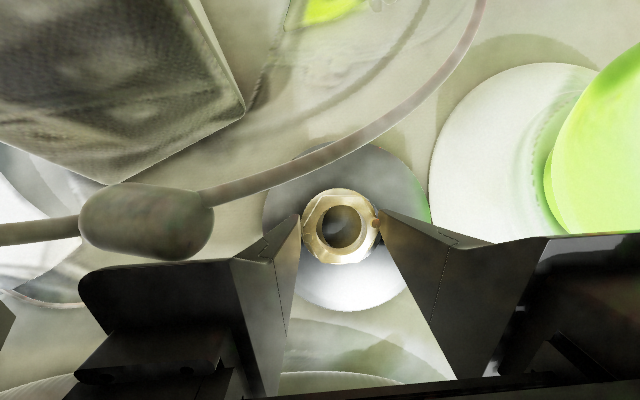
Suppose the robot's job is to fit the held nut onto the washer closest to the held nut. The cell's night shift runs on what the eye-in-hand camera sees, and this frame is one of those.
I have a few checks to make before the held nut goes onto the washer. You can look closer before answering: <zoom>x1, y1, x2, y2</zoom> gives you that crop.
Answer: <zoom>280, 150, 430, 300</zoom>
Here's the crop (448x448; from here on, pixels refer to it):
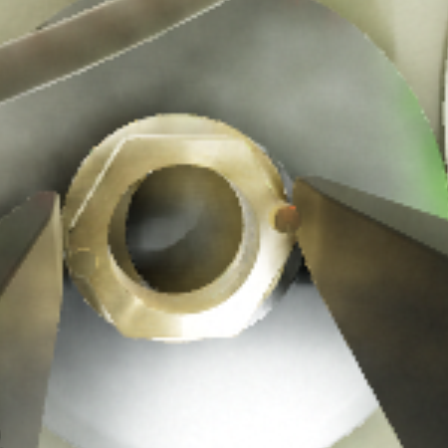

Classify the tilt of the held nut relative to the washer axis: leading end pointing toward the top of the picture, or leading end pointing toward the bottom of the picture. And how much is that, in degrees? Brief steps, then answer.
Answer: Leading end at (174, 226)
10 mm back along its center line: (182, 238)
If it were straight, that would be at (182, 229)
The difference has a component of 9.5 px toward the bottom of the picture
At about 5.39 px/mm, that's 9.5 / 5.39 = 1.8 mm
Its tail end leans asin(1.8 / 10) = 10° that way, so its leading end points toward the top of the picture
Answer: Up, 10°

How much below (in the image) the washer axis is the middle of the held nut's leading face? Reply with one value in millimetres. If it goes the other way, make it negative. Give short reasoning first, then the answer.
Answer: Leading end at (174, 226), washer at (202, 229)
Gap along the axis ≈ 4.9 mm
Pushed straight on, it lands at (171, 225)
Its miss has a component of 4.8 px toward the top of the picture
Scale that way ≈ 4.72 px/mm
Offset = 4.8 / 4.72 = 1.0 mm
Answer: -1.0
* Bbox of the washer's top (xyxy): [96, 125, 306, 337]
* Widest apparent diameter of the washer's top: 213 px
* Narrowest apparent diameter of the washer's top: 206 px
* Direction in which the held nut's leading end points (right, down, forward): [-0.05, -0.09, 0.99]
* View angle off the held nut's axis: 16°
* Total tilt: 10°
